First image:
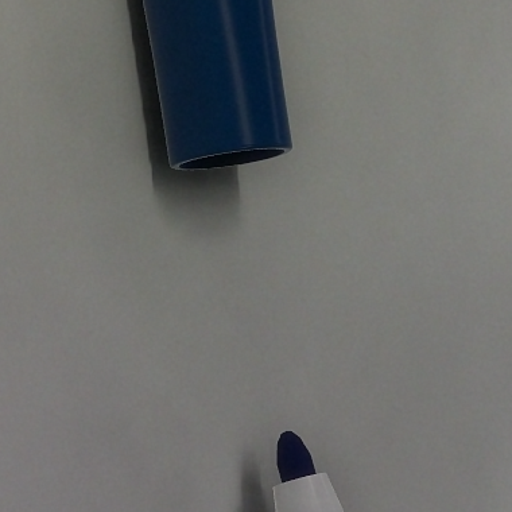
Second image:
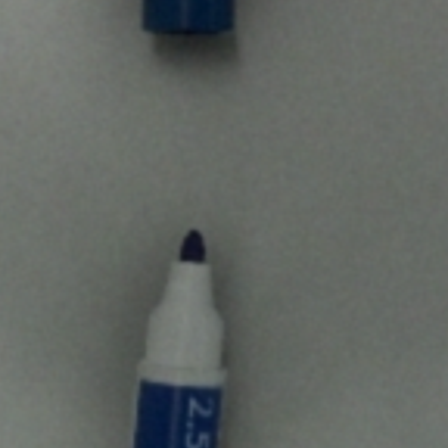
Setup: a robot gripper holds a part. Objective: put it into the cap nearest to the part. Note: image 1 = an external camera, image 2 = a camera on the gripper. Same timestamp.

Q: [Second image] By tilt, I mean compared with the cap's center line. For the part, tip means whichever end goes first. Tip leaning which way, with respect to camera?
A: Away from the camera.
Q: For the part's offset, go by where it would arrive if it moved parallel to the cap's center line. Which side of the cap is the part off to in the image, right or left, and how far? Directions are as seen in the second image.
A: Right, 1.8 mm
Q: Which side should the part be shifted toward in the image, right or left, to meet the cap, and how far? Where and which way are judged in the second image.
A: Left, 1.8 mm
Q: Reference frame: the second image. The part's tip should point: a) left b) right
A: a
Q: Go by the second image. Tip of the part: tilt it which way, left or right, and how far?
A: 4° to the left
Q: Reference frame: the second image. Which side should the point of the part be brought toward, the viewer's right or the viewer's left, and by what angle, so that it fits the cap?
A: The viewer's left, 4°
